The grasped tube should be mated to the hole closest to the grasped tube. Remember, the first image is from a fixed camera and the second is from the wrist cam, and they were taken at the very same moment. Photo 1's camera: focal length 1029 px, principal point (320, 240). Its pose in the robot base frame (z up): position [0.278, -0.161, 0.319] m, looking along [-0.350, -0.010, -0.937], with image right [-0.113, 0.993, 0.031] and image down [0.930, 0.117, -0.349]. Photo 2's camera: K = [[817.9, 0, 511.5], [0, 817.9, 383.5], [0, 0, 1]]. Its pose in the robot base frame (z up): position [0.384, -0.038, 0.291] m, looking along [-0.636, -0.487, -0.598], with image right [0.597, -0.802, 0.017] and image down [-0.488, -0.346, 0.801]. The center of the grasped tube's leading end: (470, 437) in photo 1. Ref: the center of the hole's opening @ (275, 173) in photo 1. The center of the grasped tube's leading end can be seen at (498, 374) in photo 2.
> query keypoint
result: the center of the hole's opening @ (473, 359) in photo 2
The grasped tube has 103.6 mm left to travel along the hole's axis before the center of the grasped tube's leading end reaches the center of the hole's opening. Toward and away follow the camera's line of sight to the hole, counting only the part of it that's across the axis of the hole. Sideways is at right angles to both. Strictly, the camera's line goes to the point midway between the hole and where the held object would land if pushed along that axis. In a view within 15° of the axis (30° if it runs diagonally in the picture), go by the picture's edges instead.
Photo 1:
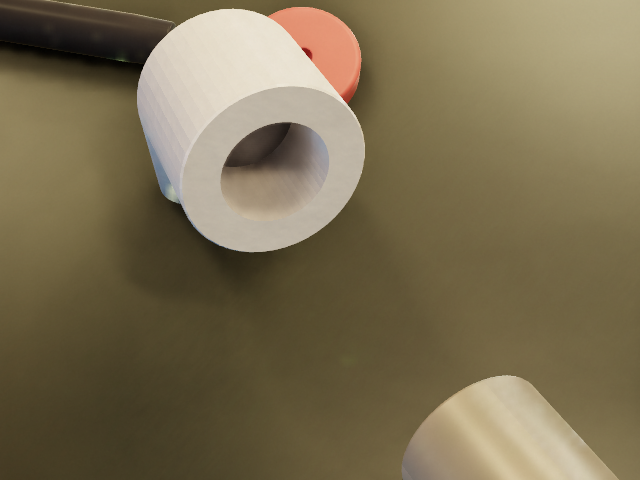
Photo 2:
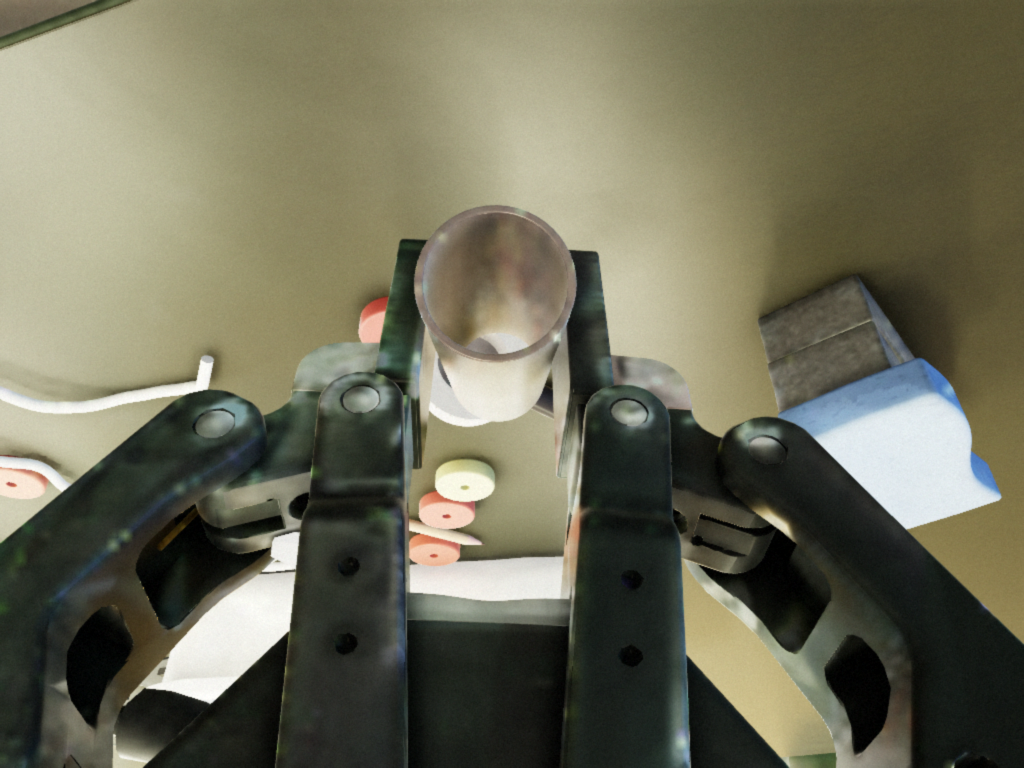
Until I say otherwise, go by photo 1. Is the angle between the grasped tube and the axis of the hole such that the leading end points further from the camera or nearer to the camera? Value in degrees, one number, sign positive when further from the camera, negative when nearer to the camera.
-3

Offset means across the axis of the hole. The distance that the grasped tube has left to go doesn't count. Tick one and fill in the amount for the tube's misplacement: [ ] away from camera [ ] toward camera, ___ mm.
Toward camera, 18 mm

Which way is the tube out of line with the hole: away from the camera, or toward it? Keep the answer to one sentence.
It is out of line toward the camera.

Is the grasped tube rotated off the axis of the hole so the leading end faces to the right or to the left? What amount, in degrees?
5° left

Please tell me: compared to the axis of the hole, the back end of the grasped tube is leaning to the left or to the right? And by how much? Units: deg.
5° right

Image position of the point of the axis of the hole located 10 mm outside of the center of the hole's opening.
(290, 195)

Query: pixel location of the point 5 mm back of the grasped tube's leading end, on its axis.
(489, 460)

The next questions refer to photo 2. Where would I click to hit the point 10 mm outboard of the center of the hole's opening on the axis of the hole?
(474, 356)

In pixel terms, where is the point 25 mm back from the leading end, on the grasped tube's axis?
(497, 357)

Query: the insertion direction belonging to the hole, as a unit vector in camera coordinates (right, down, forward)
[-0.10, 0.11, 0.99]

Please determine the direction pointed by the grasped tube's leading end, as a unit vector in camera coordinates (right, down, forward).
[-0.01, 0.14, 0.99]

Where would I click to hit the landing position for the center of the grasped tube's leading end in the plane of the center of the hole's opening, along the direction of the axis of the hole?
(474, 406)

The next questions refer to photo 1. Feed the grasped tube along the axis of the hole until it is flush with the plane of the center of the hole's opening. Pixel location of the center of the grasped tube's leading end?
(253, 113)

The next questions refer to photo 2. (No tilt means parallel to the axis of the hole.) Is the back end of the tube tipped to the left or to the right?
left
